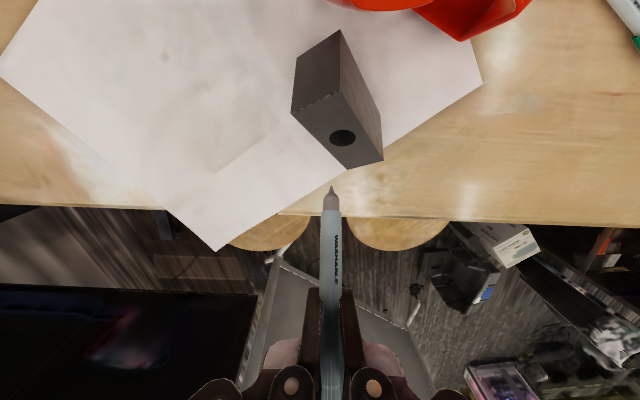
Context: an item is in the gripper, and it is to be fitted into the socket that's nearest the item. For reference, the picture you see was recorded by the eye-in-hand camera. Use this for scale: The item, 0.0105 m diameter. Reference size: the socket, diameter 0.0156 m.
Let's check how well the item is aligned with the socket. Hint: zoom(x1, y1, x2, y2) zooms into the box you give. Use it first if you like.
zoom(240, 120, 420, 300)
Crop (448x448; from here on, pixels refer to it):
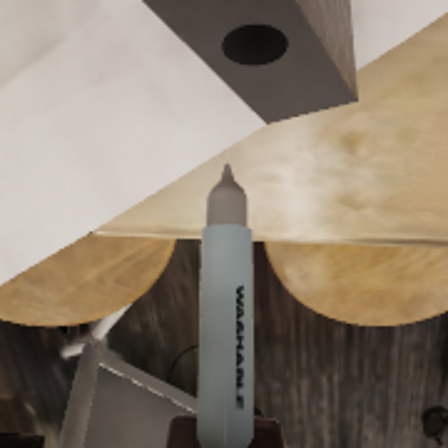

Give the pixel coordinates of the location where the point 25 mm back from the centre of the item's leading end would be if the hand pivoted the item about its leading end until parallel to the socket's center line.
[225, 278]

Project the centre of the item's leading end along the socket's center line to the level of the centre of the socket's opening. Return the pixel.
[230, 44]

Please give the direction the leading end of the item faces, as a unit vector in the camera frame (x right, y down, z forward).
[0.03, -0.95, 0.30]

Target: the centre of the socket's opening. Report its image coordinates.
[254, 46]

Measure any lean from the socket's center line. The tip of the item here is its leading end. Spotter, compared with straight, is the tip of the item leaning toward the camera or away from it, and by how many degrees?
Toward the camera, 3°

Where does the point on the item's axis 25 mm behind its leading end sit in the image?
[226, 280]

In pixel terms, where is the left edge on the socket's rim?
[221, 46]

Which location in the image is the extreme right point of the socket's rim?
[288, 45]

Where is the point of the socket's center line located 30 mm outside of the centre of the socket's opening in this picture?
[254, 161]

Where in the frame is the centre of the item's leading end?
[227, 163]

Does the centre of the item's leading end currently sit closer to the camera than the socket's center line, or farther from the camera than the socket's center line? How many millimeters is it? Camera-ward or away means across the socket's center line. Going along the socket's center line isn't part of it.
0.6 mm closer

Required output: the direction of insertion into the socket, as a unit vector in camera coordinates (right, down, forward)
[0.04, -0.94, 0.34]

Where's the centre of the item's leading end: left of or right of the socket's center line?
Left
